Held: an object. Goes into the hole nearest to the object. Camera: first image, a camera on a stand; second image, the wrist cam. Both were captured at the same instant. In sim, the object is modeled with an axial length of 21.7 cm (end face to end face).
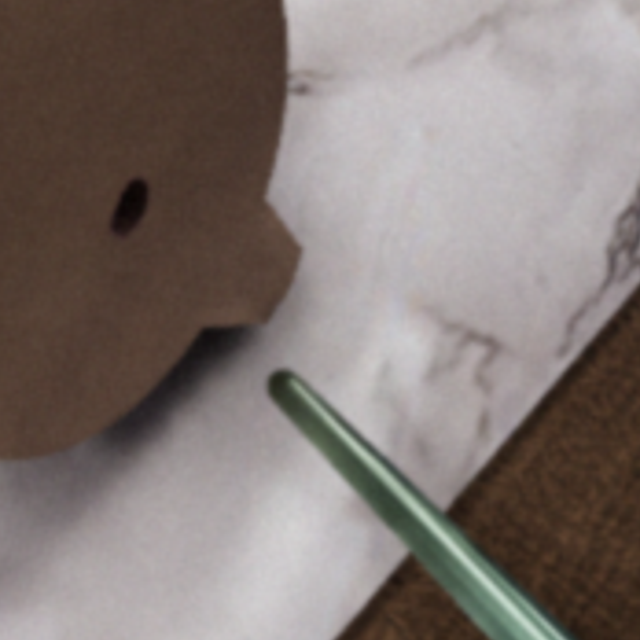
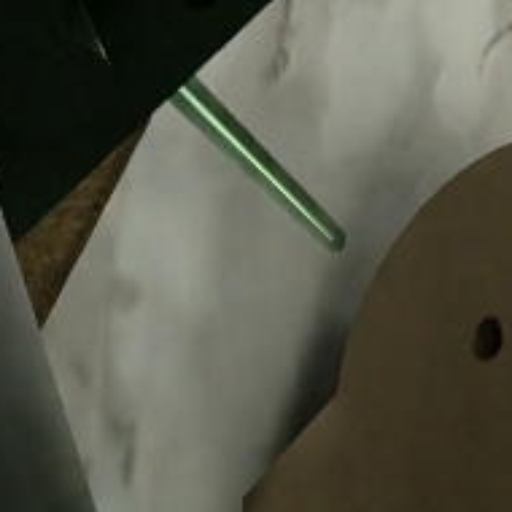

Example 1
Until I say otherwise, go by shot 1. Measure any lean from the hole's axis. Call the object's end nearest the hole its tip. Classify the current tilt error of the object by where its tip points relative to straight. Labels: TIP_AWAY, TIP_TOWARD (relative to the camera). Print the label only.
TIP_AWAY

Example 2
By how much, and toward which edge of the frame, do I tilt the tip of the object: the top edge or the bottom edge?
15° toward the bottom edge

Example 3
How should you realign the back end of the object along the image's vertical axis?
Tilt it up

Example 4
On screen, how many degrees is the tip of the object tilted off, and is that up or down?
15°, up

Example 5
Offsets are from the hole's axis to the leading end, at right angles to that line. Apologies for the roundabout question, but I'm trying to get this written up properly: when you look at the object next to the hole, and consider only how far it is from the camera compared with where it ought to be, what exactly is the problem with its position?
It's too far from the camera

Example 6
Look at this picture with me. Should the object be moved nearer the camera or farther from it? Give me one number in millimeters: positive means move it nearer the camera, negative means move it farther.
+4 mm

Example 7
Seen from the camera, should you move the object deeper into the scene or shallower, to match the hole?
Shallower

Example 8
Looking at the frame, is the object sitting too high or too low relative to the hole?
Too low

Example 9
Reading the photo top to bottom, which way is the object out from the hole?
Toward the bottom

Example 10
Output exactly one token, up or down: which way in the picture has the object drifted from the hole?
down
